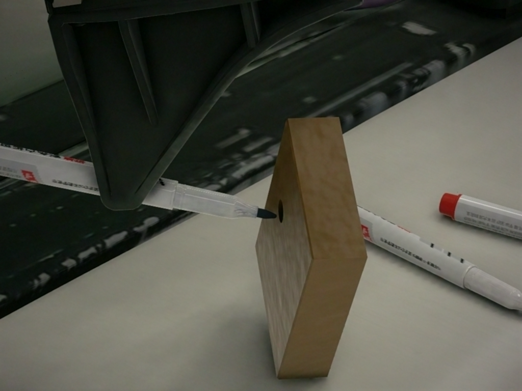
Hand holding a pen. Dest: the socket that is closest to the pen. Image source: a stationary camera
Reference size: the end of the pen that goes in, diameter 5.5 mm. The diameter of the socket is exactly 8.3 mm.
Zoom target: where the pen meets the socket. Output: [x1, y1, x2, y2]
[190, 160, 300, 270]
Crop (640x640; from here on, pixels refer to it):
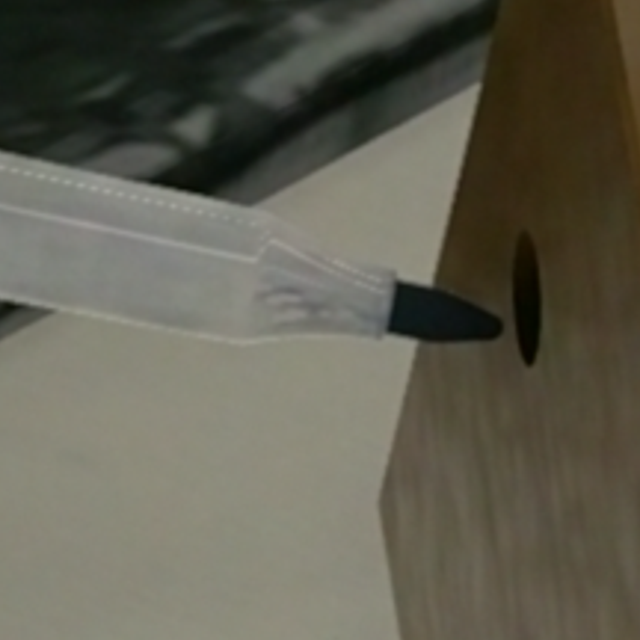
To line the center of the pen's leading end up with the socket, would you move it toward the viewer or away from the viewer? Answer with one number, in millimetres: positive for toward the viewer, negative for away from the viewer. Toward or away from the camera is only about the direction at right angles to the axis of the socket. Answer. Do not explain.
-1.5
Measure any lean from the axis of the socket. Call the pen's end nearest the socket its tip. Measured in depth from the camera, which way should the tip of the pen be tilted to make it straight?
Away from the camera
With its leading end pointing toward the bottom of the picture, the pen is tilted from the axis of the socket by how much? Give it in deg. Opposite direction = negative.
13.9
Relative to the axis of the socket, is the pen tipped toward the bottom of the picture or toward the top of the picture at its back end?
up
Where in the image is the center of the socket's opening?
(526, 298)
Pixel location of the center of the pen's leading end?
(503, 329)
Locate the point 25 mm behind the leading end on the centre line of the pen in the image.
(90, 244)
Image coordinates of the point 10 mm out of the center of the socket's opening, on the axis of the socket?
(361, 304)
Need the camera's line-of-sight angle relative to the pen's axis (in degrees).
88.0 degrees
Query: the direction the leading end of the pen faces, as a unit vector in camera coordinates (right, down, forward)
[0.98, 0.20, 0.02]
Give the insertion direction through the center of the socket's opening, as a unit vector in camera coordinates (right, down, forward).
[0.98, -0.04, 0.19]
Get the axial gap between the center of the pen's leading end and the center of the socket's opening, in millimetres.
1.8 mm
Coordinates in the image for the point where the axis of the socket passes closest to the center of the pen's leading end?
(497, 299)
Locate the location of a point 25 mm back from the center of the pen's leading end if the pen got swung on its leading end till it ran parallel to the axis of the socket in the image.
(87, 345)
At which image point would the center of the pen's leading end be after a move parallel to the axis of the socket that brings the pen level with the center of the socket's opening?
(533, 328)
